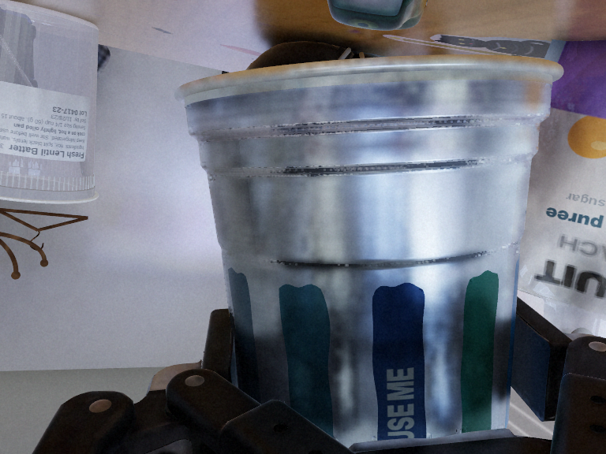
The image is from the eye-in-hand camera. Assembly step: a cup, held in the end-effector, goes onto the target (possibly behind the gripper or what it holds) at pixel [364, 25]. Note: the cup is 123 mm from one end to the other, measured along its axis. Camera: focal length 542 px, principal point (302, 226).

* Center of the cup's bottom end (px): (361, 84)
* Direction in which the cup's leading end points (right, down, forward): [-0.05, -0.99, -0.15]
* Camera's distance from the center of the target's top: 14.8 cm
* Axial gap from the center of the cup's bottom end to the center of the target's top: 14.1 mm
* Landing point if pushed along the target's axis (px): (372, 28)
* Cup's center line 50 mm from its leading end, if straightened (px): (325, 265)

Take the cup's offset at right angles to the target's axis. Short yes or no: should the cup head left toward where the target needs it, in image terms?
Yes

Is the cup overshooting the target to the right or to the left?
right

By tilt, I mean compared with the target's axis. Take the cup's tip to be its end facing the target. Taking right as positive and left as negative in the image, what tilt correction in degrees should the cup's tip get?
13°

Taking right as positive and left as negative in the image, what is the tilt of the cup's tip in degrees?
-13°

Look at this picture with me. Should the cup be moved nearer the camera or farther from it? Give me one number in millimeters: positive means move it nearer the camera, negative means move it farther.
+2.0 mm

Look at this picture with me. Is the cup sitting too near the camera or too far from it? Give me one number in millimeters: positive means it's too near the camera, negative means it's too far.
-2.0 mm

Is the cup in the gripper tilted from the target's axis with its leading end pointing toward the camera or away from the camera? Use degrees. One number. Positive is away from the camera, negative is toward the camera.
0
